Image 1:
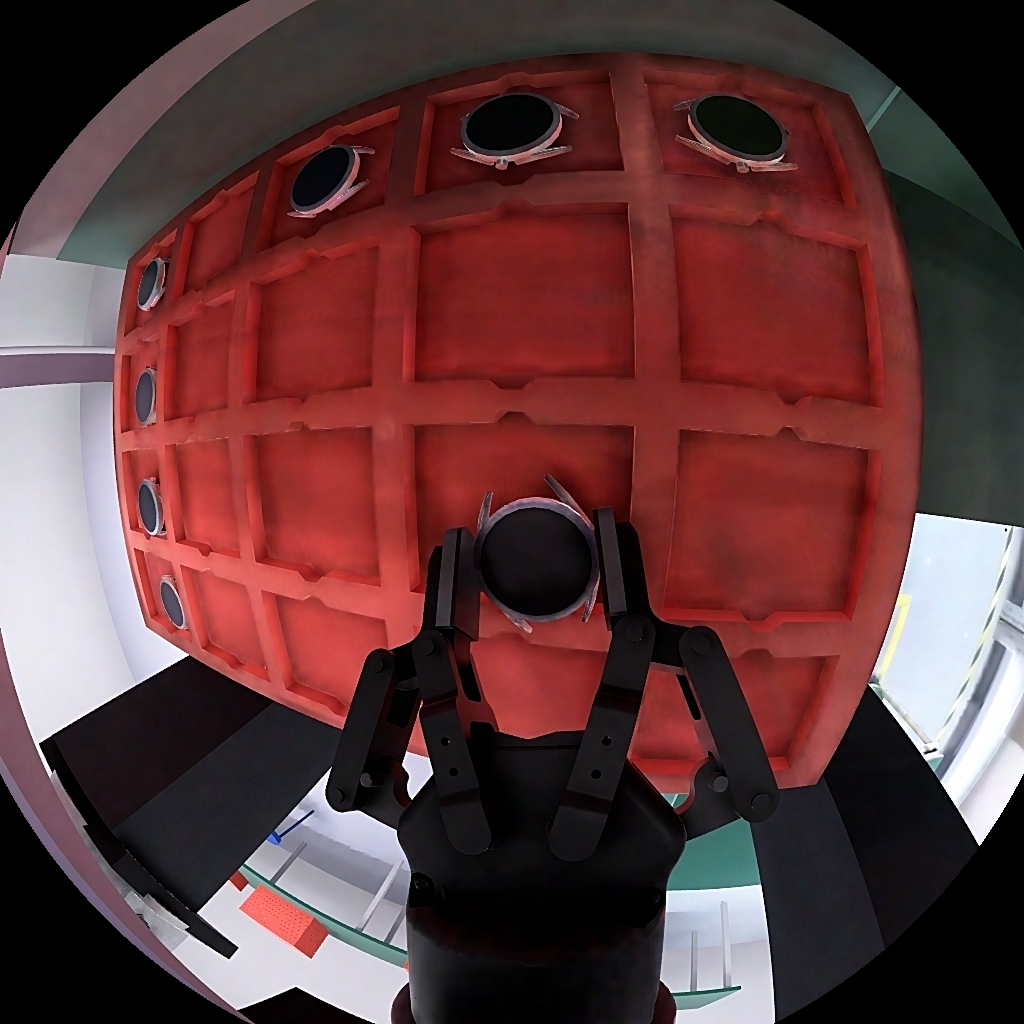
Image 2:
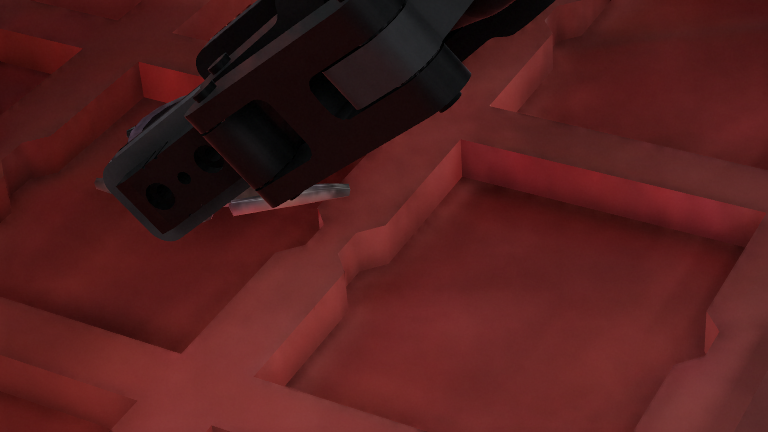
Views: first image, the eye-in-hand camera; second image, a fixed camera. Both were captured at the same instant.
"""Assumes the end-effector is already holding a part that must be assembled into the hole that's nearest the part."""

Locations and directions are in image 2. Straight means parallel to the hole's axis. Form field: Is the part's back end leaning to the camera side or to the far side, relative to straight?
The back end leans 4.5° to the far side.
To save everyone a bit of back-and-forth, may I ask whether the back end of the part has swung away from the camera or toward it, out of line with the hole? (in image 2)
Away
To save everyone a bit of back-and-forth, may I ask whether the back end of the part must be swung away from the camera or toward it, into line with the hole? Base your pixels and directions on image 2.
Toward
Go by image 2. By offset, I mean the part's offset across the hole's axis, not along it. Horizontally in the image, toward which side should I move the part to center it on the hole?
The left.
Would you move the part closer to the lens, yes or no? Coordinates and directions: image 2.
Yes
